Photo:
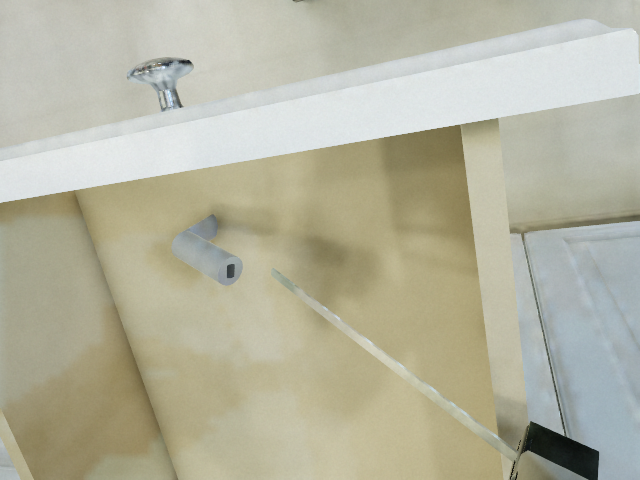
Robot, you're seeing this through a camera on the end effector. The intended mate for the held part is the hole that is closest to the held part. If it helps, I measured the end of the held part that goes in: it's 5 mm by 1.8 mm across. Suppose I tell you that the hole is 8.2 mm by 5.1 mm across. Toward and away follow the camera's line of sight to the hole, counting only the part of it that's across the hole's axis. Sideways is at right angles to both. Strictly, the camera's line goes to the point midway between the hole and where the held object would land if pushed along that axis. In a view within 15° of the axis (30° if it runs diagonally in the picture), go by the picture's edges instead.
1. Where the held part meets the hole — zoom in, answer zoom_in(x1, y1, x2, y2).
zoom_in(220, 200, 330, 310)
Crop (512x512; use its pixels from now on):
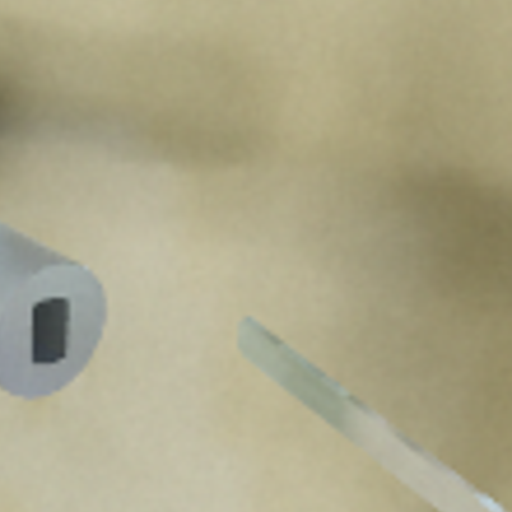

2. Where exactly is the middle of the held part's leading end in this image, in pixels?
(242,333)

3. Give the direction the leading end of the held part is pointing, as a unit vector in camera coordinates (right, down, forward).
[-0.66, -0.41, 0.63]

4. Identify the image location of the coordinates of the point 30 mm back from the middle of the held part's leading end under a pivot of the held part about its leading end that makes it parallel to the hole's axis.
(454,444)

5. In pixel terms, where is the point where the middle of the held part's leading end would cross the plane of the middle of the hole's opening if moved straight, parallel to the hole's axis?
(81,248)

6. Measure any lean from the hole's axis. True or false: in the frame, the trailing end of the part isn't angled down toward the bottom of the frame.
False

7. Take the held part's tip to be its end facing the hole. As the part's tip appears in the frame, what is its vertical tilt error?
Tip tilted up

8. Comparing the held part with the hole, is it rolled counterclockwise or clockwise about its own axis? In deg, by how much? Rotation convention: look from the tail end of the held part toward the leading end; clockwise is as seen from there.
Can't tell exactly from this view: somewhere between 23.0° clockwise and 13.0° counterclockwise. A closer look or another angle would help.

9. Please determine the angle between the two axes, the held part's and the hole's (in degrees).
7.3°
